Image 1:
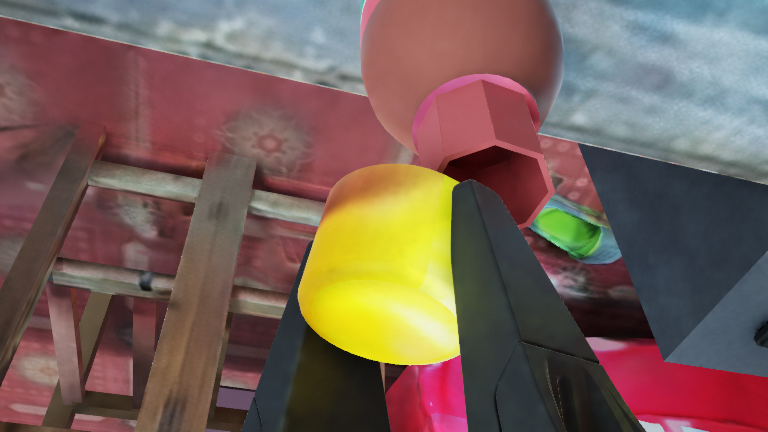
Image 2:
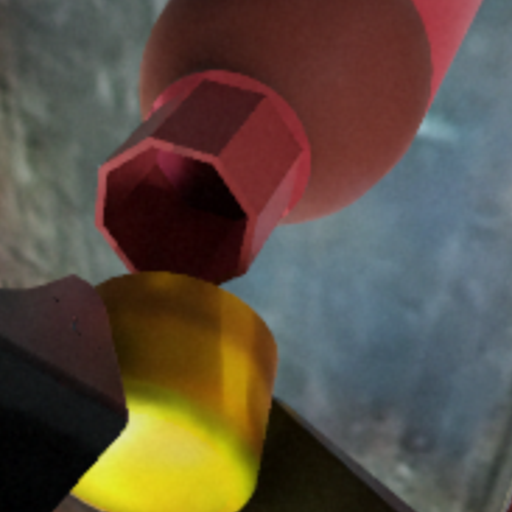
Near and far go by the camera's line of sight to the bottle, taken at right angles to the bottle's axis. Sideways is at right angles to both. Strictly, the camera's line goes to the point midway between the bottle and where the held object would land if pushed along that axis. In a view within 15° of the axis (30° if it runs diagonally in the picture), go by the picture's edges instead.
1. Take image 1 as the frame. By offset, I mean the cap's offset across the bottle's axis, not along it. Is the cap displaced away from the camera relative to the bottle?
No
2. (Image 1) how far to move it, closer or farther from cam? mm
farther, 3.9 mm
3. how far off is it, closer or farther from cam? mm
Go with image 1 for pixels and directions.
closer, 3.9 mm
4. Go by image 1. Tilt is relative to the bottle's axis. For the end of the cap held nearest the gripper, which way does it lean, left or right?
left
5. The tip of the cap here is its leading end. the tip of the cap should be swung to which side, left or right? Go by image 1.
left
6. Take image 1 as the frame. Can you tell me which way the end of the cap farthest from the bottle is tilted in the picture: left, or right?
Left
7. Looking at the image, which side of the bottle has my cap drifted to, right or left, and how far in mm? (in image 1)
Left, 17.5 mm
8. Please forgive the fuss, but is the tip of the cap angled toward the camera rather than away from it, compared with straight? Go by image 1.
Yes
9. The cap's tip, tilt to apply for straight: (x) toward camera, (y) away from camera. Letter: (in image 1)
y
